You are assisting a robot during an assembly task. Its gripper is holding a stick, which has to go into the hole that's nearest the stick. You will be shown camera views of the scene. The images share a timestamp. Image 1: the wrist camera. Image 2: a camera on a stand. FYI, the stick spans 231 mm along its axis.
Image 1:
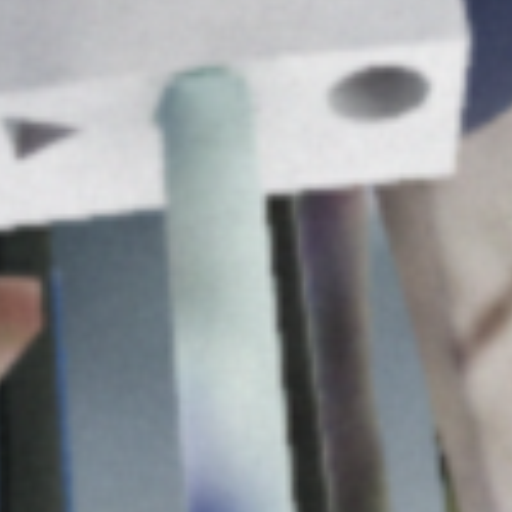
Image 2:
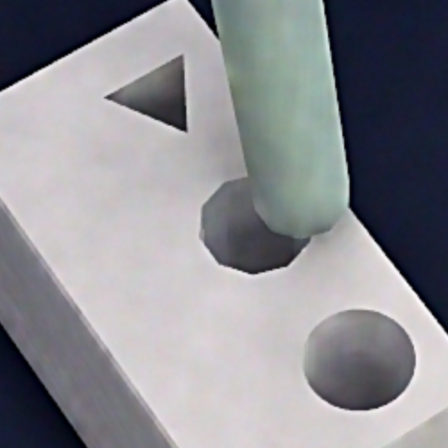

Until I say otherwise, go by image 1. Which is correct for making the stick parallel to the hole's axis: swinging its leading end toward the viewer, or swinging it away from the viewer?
Away

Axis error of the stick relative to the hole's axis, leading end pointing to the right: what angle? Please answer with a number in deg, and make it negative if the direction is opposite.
+1

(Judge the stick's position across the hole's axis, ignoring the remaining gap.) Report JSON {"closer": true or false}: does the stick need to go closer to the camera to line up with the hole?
{"closer": false}

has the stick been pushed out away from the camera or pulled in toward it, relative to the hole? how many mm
pulled in toward the camera, 7 mm
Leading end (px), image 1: x=206, y=96
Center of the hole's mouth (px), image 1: x=205, y=113
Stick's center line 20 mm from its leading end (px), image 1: x=217, y=231
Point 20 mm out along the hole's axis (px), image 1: x=217, y=239
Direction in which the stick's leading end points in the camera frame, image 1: [-0.09, -0.97, 0.21]
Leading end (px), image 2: x=302, y=195
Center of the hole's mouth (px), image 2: x=256, y=223
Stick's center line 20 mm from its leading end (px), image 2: x=288, y=121
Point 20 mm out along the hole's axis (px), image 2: x=252, y=146
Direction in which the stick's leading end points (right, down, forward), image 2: [0.05, 0.48, 0.87]
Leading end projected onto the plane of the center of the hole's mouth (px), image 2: x=302, y=201
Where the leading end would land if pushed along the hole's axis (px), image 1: x=205, y=86
